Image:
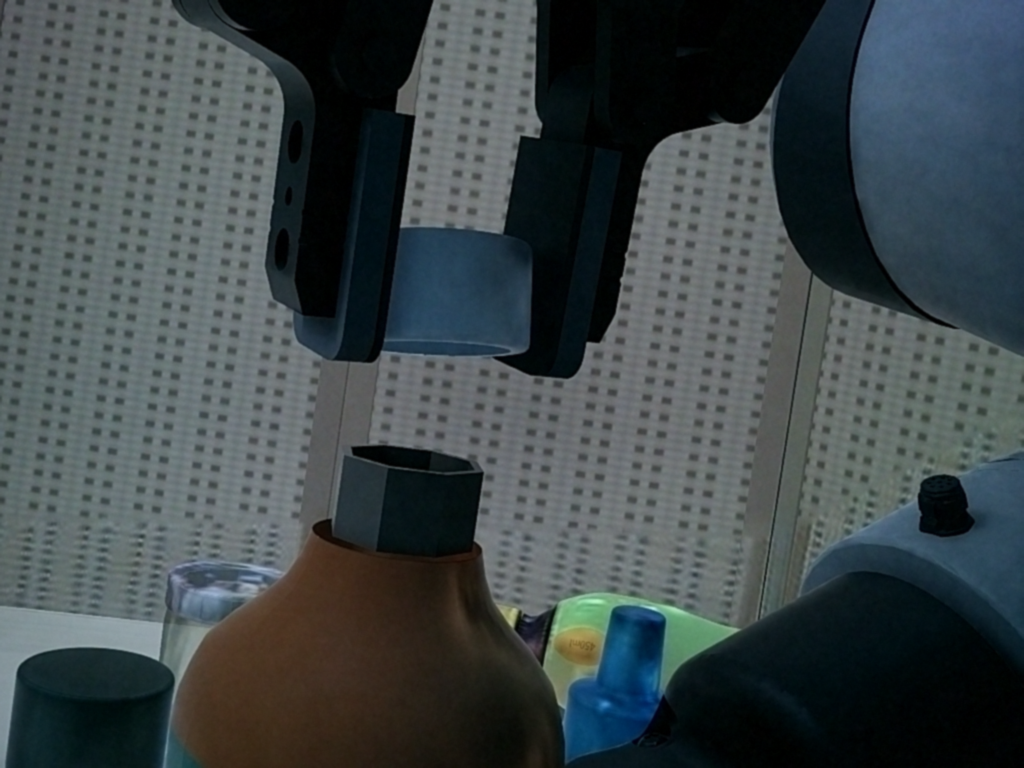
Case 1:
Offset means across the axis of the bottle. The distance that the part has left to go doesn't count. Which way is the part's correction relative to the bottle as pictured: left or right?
Left
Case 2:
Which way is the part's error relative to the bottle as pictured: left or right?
Right
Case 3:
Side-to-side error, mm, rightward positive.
1.4 mm
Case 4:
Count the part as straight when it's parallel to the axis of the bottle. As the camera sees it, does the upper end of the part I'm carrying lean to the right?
No
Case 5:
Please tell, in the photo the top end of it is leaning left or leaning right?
left
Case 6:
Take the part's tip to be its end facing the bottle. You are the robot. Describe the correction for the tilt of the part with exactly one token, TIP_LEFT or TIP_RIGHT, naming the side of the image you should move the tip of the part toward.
TIP_LEFT
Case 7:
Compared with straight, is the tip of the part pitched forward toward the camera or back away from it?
The tip is pitched forward toward the camera.
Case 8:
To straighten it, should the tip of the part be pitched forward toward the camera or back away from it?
The tip should be pitched back away from the camera.
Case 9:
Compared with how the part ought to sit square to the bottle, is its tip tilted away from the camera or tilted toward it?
Toward it
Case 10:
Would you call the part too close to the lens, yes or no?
Yes
